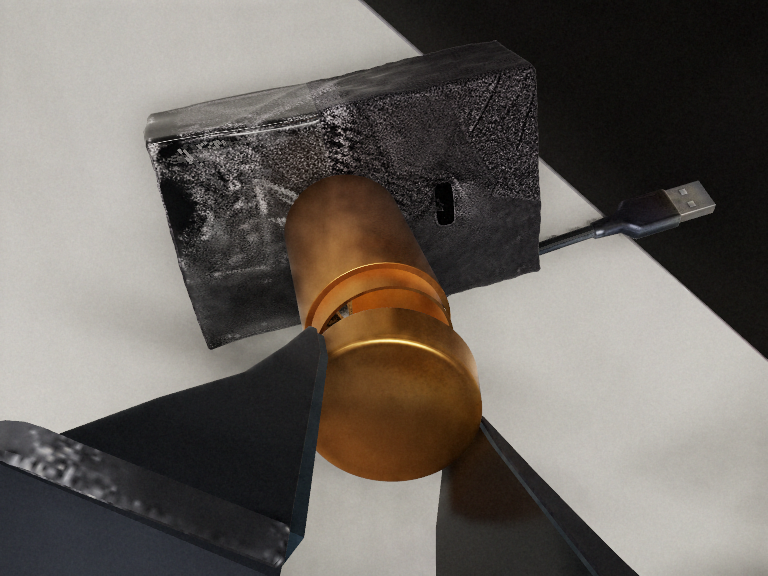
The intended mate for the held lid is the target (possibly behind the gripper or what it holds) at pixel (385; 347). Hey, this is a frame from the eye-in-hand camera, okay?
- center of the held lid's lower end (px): x=390, y=381
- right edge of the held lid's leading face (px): x=476, y=362
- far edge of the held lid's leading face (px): x=412, y=446
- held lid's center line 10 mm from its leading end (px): x=389, y=414
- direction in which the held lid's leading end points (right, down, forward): [0.03, -0.49, 0.87]
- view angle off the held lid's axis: 36.5 degrees
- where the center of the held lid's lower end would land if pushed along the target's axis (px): x=374, y=332
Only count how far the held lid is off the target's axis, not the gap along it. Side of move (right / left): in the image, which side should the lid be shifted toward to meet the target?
Right
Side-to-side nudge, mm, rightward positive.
1.2 mm
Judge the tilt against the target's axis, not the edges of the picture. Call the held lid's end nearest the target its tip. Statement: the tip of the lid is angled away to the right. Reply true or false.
true
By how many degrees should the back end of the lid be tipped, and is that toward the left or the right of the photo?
12.4°, toward the right.
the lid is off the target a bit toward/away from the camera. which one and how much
toward, 4.7 mm
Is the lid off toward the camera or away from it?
toward
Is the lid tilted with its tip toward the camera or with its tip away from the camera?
It's tilted 4.7° with its tip away from the camera.
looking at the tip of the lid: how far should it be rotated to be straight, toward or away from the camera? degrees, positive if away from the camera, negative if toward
-4.7°
